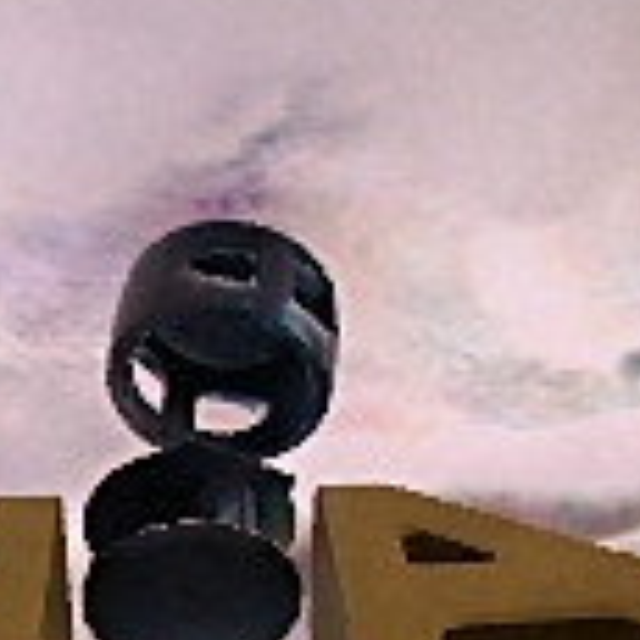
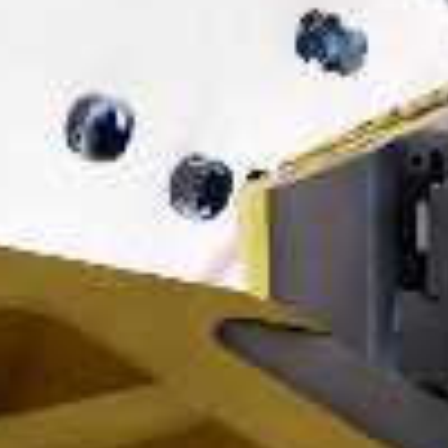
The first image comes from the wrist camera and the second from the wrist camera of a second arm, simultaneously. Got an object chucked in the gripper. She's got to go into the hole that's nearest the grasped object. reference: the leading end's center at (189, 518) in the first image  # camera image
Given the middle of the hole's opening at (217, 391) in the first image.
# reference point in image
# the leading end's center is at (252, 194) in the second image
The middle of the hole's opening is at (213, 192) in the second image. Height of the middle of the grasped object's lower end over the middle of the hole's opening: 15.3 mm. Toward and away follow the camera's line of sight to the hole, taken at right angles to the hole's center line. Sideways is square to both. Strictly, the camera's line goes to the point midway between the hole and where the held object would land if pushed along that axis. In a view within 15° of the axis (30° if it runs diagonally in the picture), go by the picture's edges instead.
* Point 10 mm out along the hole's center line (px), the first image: (203, 493)
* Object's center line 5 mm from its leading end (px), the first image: (191, 579)
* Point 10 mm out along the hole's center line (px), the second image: (238, 201)
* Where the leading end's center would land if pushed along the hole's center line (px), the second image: (212, 180)
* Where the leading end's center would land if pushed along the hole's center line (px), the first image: (213, 357)

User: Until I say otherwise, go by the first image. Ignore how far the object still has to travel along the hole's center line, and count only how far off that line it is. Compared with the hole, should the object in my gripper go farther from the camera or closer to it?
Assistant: It should go farther from the camera.

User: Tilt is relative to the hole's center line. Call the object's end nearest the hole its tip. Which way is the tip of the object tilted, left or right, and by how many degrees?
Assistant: Left, 8 degrees

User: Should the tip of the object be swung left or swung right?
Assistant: It should be swung right.

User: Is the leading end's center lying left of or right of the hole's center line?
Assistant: Left

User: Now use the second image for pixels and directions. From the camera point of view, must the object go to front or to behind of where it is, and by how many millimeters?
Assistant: To behind, 2 mm

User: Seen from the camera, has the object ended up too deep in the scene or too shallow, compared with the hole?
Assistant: Too shallow
